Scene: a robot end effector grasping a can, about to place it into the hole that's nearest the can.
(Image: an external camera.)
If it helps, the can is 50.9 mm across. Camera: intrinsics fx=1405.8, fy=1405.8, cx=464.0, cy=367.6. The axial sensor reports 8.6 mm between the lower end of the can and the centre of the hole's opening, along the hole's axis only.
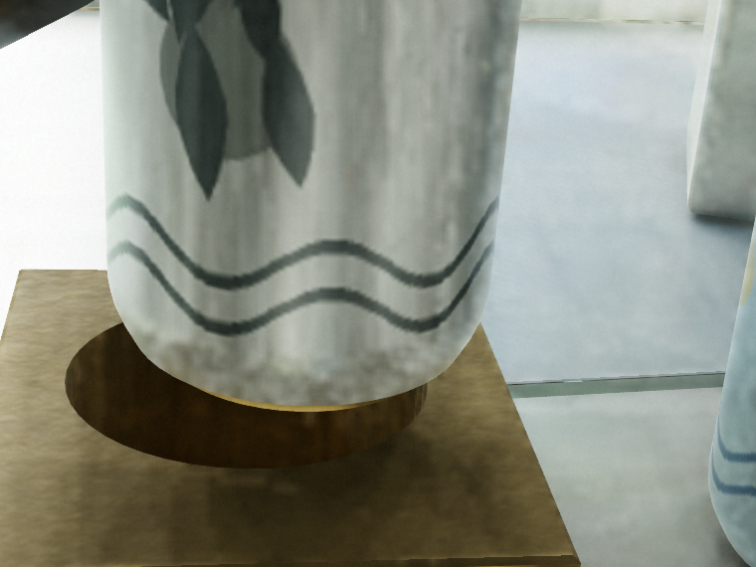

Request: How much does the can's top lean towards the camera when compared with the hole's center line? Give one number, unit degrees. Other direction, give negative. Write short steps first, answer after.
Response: If it were straight, the can would be seen about 64° from end-on
It's seen about 63° from end-on
Its top leans 64 - 63 = 1° nearer to the camera, so its lower end points further from the camera
=> 1
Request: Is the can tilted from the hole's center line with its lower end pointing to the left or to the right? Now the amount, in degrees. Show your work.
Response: Lower end at [298, 345]
30 mm back along its center line: [307, 137]
If it were straight, that would be at [306, 136]
The difference has a component of 1.1 px to the right
At about 7.82 px/mm, that's 1.1 / 7.82 = 0.1 mm
Its top leans asin(0.1 / 30) = 0° that way
=> 0°
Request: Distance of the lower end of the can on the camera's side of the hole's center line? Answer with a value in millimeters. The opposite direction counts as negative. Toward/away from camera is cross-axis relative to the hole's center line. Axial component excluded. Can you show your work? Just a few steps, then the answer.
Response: Lower end at [298, 345], hole at [249, 375]
Gap along the axis ≈ 8.6 mm
Pushed straight in, it lands at [296, 399]
Its miss has a component of 22.8 px nearer to the camera
Scale that way ≈ 3.28 px/mm
Offset = 22.8 / 3.28 = 7.0 mm
=> 7.0
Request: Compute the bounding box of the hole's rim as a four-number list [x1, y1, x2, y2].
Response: [65, 301, 427, 468]
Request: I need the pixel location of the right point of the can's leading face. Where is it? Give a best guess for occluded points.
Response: [445, 350]
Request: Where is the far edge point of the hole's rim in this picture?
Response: [254, 301]
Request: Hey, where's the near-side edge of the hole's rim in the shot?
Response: [244, 468]
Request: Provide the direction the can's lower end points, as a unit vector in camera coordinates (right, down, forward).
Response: [-0.09, 0.88, 0.46]
